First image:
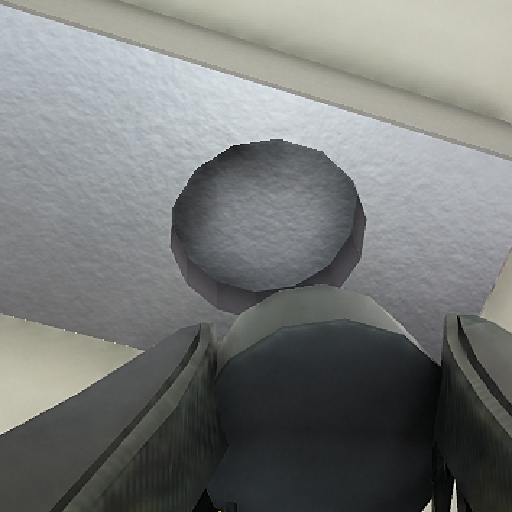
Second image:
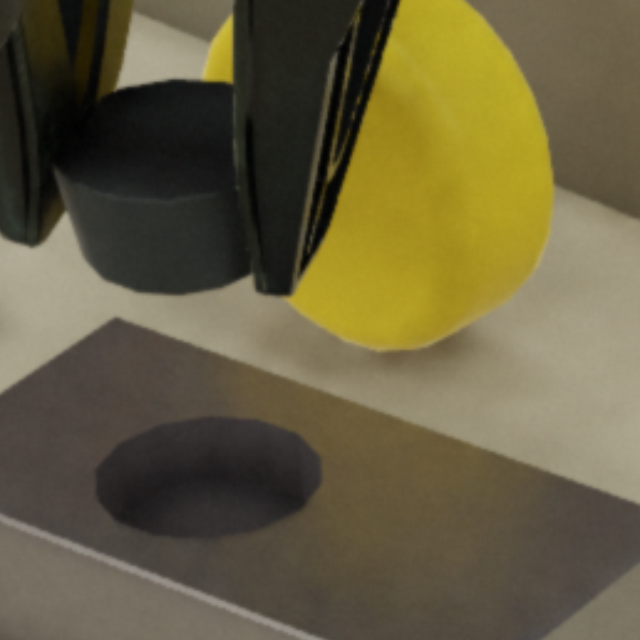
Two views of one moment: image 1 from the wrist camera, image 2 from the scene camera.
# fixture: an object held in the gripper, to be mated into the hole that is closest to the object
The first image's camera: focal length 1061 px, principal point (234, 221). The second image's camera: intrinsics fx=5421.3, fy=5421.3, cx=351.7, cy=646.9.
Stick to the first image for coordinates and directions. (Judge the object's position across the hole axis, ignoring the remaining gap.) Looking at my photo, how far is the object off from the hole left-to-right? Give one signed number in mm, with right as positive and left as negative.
+2 mm
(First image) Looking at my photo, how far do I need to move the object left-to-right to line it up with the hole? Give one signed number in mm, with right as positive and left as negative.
-2 mm
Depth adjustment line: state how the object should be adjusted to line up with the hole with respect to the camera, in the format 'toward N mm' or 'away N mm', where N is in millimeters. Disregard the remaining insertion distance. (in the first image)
toward 4 mm
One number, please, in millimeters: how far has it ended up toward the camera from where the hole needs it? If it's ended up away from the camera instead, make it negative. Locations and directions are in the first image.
-4 mm
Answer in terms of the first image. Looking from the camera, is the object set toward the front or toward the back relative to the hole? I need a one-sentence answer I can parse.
It is set toward the back.
